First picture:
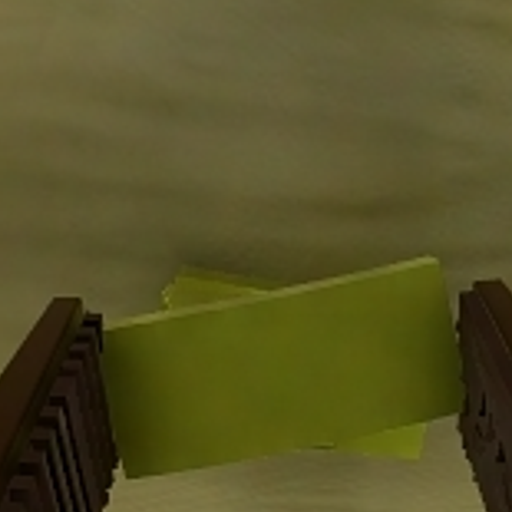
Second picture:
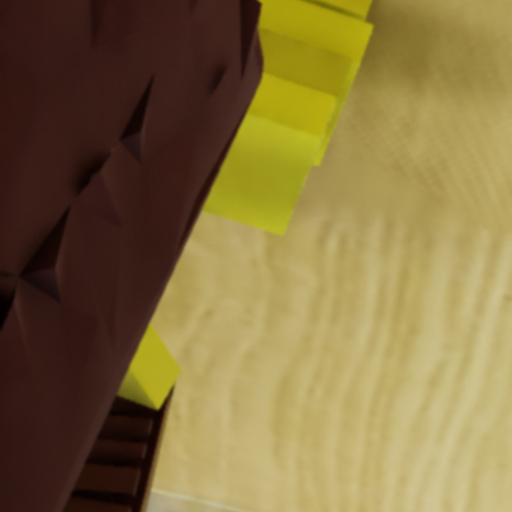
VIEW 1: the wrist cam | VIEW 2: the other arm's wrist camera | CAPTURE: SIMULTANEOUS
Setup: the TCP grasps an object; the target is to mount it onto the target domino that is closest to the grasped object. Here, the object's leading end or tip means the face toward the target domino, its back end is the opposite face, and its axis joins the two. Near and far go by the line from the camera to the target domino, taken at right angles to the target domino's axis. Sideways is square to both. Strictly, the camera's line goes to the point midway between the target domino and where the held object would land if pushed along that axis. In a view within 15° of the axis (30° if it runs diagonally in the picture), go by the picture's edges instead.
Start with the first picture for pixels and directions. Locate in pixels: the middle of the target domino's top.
(295, 393)
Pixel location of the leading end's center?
(280, 364)
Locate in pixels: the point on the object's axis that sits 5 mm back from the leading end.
(279, 373)
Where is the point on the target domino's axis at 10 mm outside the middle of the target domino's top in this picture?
(294, 420)
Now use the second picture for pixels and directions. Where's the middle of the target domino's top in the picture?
(240, 171)
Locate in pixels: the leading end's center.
(87, 291)
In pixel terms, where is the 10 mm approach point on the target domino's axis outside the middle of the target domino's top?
(218, 227)
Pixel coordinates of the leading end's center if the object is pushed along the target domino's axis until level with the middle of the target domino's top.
(146, 151)
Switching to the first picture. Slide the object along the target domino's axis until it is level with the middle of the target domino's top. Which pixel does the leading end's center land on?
(283, 306)
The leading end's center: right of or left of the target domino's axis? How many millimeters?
2.2 mm left
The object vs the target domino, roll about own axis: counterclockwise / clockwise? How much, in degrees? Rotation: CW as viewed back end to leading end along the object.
21° counterclockwise
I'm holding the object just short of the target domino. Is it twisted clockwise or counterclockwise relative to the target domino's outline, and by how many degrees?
Counterclockwise, 21 degrees.
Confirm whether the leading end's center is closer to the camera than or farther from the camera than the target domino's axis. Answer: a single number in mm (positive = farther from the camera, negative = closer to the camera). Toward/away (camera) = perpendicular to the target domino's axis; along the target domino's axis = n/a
-15.4
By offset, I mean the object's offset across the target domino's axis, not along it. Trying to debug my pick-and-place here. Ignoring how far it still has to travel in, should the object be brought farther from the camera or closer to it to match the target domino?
Farther
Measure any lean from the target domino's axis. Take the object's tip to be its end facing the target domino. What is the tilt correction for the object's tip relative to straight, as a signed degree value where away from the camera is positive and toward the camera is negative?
-9°
